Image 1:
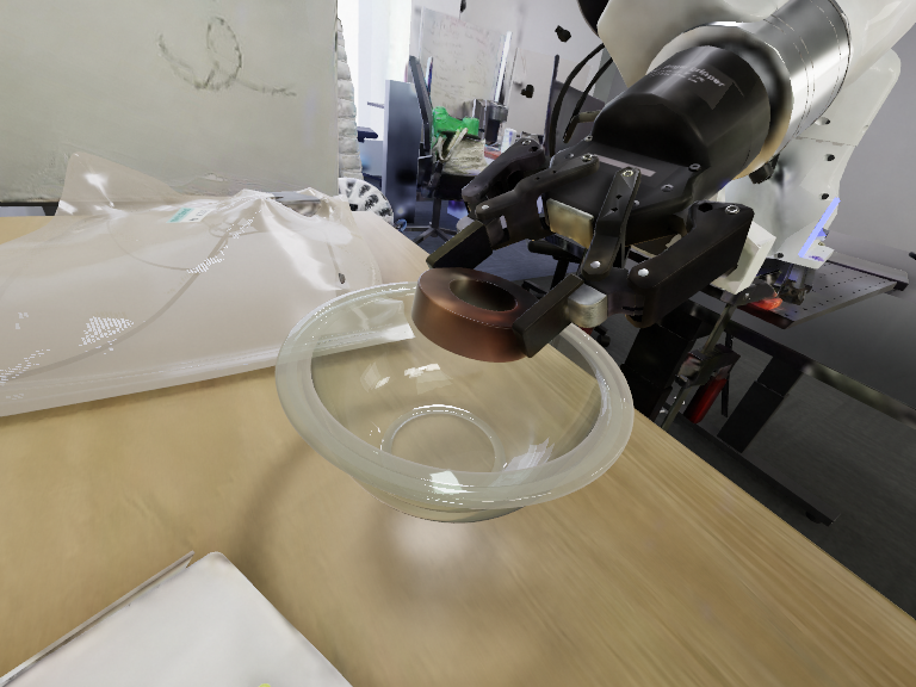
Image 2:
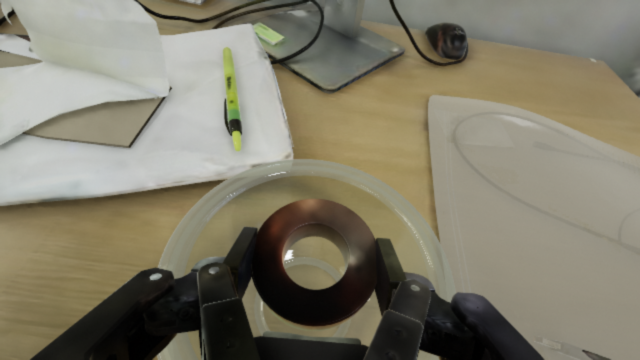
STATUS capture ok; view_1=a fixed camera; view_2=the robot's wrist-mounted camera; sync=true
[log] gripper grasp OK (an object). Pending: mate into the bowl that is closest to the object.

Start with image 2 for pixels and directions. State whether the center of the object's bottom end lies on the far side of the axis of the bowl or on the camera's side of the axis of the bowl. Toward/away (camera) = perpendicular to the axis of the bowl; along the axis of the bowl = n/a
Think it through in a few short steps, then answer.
Image 2: lower end at (314, 265), bowl at (311, 264)
Image 1: lower end at (473, 326), bowl at (460, 351)
Let g be the gap along the axis, d the offset away from image 2's camera, and s the offset to the right in image 2
s ≈ 1.6 mm
In image 2 it looks -0.4 mm out along the axis: 0.4 g + 0.92 d - 0.01 s = -0.4
In image 1 it looks 13.8 mm out along the axis: 0.84 g - 0.32 d + 0.44 s = 13.8
Solving: g = 13.2 mm, d = -6.2 mm
Answer: Camera's side
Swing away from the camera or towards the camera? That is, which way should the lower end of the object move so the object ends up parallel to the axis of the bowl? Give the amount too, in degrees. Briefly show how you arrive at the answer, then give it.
If it were straight, the object would be seen about 24° from end-on
It's seen about 17° from end-on
Its tail end leans 24 - 17 = 7° towards the camera, so its lower end points away from the camera
Answer: Towards, 7 degrees
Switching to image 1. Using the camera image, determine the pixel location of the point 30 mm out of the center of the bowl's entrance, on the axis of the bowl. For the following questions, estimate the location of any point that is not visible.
(469, 300)
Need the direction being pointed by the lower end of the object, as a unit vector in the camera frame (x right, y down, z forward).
[-0.24, 0.83, 0.49]
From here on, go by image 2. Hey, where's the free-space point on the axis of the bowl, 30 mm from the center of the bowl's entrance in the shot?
(316, 241)
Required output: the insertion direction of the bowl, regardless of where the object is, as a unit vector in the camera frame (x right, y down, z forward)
[-0.10, 0.63, 0.77]
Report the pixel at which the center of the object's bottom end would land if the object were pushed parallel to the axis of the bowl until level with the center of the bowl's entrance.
(312, 274)
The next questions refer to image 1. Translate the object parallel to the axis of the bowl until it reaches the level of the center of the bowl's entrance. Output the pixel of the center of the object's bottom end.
(469, 347)
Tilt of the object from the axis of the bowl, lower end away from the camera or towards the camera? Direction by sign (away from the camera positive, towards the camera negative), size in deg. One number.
-3
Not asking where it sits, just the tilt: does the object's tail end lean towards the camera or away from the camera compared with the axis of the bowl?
Away
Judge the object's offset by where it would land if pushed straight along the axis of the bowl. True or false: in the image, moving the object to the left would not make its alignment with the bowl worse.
True
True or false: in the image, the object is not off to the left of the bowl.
True
